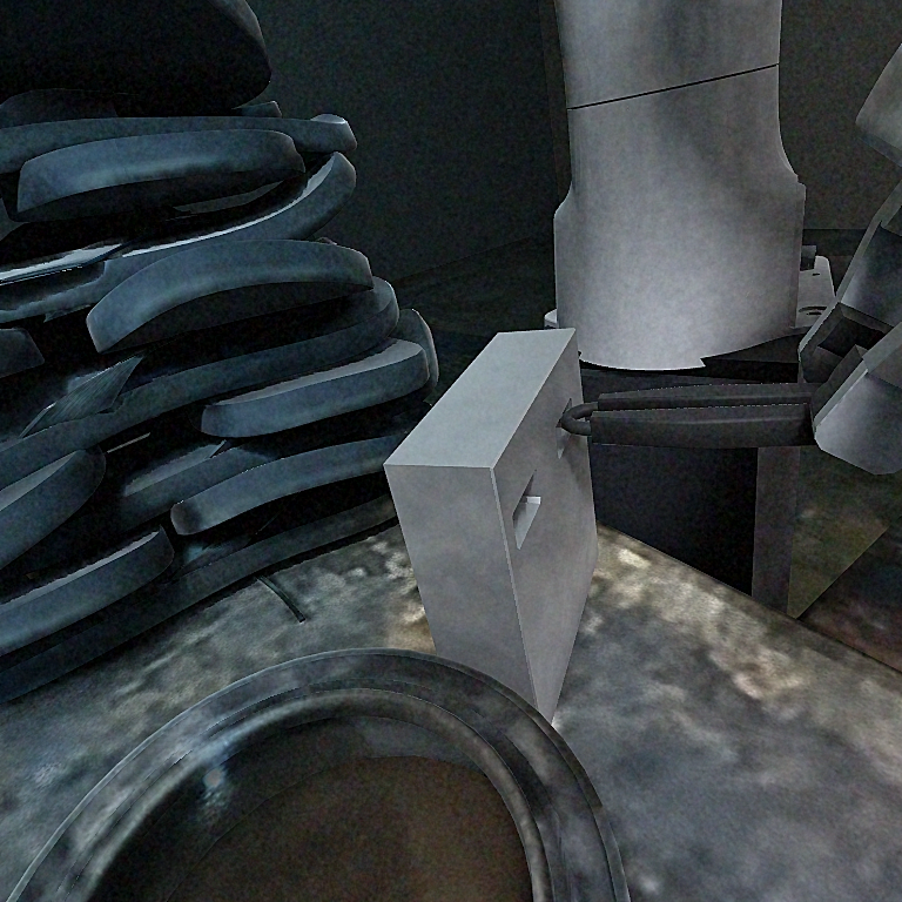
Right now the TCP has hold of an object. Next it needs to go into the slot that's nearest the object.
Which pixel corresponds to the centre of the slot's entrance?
(565, 427)

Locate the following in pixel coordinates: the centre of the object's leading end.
(560, 419)

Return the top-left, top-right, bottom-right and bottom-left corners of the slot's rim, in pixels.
(571, 395), (574, 426), (558, 461), (554, 428)

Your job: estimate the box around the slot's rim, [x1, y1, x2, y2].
[554, 395, 574, 461]

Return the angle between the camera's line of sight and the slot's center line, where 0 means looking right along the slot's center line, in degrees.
76.2°

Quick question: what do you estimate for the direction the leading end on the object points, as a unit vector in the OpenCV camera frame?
[-0.91, 0.00, 0.42]

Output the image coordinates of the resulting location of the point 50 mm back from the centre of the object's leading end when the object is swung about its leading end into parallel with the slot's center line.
(762, 418)

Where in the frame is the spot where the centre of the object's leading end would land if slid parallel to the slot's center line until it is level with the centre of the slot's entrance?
(556, 419)

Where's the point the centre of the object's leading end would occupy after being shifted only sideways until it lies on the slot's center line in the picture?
(568, 427)

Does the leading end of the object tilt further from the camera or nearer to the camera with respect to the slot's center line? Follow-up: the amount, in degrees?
Further, 0.7°

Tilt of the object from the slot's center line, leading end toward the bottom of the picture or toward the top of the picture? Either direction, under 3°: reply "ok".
ok

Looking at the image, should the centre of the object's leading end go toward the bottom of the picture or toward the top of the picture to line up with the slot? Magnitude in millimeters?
Down, 2.4 mm

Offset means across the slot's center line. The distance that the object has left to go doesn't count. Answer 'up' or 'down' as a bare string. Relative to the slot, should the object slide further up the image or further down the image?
down

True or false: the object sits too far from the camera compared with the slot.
False

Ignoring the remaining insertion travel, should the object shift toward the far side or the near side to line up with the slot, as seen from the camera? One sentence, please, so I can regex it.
It should shift toward the far side.
